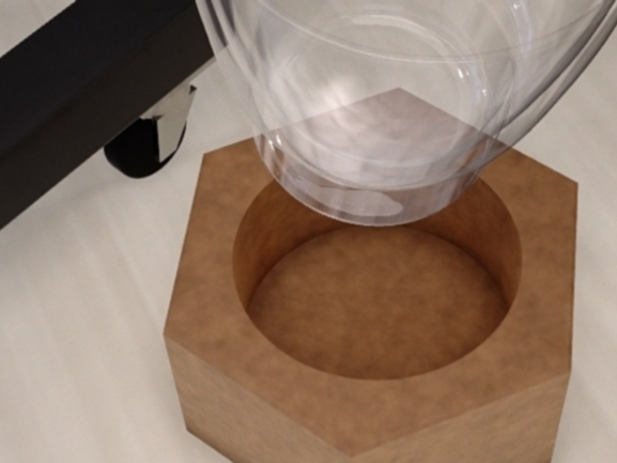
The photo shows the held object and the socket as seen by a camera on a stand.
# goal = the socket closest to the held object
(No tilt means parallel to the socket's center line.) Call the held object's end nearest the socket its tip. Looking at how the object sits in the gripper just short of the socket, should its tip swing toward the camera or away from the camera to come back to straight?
Its tip should swing 12.3° toward the camera.
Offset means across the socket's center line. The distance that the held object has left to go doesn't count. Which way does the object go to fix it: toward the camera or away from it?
Toward the camera, 13.1 mm.
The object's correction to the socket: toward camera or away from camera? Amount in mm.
Toward camera, 13.1 mm.
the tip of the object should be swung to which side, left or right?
right
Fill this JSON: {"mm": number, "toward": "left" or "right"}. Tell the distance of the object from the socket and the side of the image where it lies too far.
{"mm": 0.7, "toward": "left"}
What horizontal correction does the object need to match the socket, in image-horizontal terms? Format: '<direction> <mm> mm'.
right 0.7 mm
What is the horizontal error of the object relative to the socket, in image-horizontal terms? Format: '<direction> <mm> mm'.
left 0.7 mm
